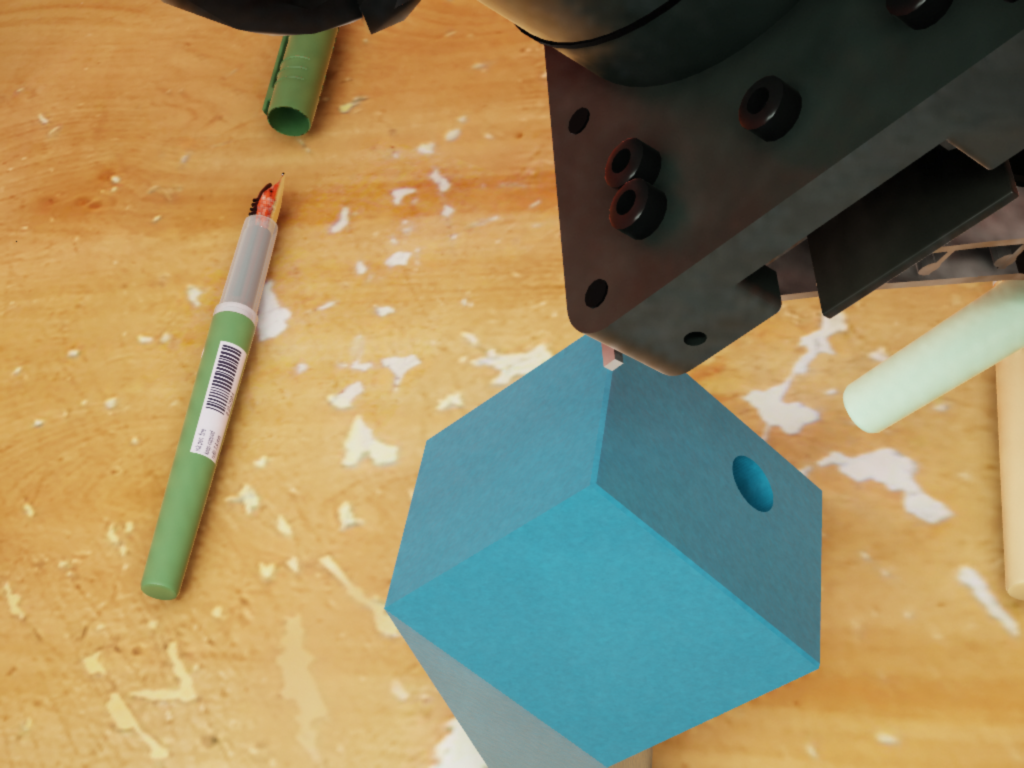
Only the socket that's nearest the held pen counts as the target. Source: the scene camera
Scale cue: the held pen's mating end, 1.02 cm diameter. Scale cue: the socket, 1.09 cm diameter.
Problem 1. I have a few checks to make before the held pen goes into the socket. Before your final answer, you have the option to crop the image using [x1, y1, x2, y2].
[634, 170, 1024, 560]
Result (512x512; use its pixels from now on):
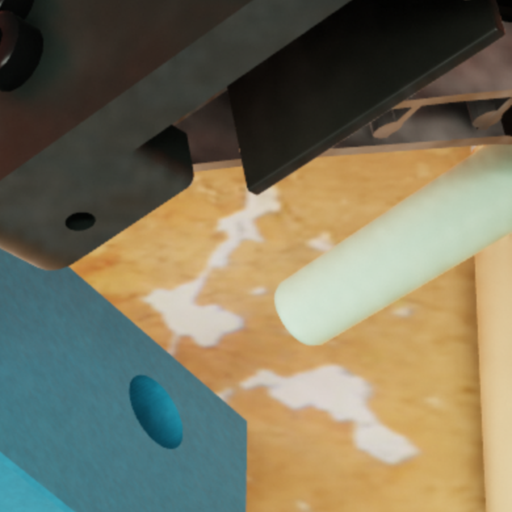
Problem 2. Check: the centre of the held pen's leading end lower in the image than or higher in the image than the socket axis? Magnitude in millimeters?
Higher, 1.9 mm
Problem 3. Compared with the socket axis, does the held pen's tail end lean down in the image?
No
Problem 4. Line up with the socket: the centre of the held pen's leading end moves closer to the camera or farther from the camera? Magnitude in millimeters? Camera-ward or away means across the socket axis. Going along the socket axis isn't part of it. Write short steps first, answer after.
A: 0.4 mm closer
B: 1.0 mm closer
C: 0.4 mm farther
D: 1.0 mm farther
Leading end at [295, 316], socket at [156, 411]
Gap along the axis ≈ 24.9 mm
Pushed straight in, it lands at [146, 401]
Its miss has a component of 3.7 px closer to the camera
Scale that way ≈ 3.65 px/mm
Offset = 3.7 / 3.65 = 1.0 mm
=> D
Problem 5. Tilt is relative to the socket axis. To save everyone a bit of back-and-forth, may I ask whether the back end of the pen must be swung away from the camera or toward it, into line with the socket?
Away
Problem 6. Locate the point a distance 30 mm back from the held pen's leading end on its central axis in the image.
[486, 197]
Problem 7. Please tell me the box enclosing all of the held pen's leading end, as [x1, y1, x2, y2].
[270, 284, 320, 349]
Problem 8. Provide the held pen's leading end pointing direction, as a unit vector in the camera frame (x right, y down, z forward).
[-0.64, 0.49, 0.60]
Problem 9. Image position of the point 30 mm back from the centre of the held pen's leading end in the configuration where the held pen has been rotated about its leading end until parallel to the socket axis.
[496, 203]
